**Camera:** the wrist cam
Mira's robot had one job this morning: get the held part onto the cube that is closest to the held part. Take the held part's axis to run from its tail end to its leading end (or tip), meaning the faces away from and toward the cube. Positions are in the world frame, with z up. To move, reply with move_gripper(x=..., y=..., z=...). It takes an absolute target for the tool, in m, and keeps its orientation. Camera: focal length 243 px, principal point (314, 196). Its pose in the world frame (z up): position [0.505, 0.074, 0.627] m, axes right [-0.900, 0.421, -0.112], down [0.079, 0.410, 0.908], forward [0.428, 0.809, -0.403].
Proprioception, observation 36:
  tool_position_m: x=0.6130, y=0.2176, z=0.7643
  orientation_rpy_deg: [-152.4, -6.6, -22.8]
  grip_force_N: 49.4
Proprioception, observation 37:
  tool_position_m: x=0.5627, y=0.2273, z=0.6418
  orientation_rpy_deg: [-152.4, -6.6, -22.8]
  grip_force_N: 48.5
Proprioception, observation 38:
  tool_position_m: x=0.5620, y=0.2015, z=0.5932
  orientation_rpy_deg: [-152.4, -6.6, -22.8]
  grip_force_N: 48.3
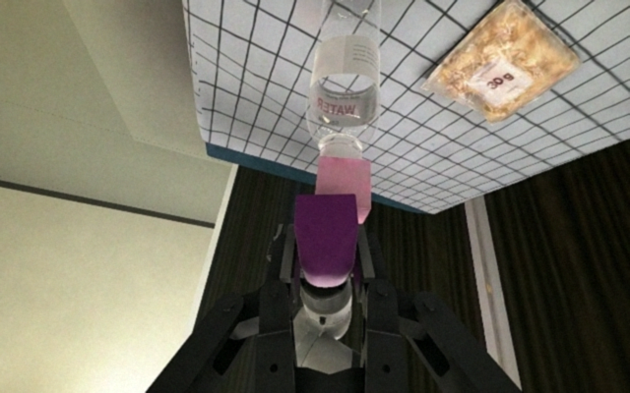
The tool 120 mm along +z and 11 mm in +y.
move_gripper(x=0.5620, y=0.2125, z=0.7132)
